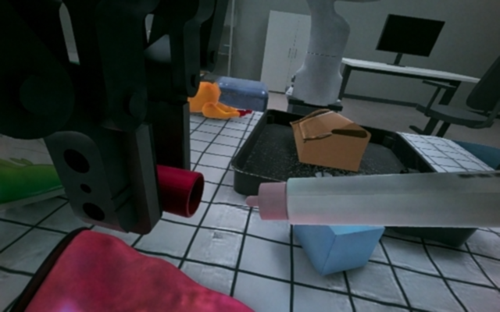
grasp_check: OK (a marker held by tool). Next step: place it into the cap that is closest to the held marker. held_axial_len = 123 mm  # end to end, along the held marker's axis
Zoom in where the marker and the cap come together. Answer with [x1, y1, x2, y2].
[130, 52, 390, 312]
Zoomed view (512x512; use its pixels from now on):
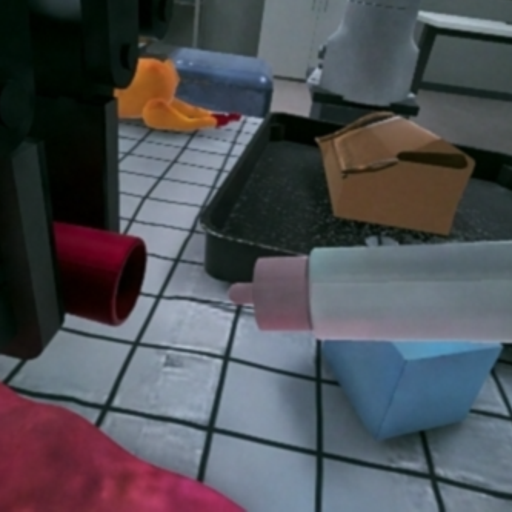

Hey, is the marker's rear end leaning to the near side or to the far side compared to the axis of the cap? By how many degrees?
13 deg to the near side

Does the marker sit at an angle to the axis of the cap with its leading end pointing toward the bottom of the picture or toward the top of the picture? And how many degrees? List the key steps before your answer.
Leading end at (228, 293)
30 mm back along its center line: (406, 291)
If it were straight, that would be at (397, 332)
The difference has a component of 39.3 px toward the top of the picture
At about 6.1 px/mm, that's 39.3 / 6.1 = 6.4 mm
Its rear end leans asin(6.4 / 30) = 12° that way, so its leading end points toward the bottom of the picture
So: 12 deg down

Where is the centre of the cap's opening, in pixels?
(131, 281)

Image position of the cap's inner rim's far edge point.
(142, 283)

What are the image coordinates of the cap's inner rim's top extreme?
(141, 244)

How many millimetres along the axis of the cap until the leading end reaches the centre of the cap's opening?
17.7 mm

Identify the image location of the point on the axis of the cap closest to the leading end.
(225, 303)

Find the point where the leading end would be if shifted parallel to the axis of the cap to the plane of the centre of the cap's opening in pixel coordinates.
(134, 272)
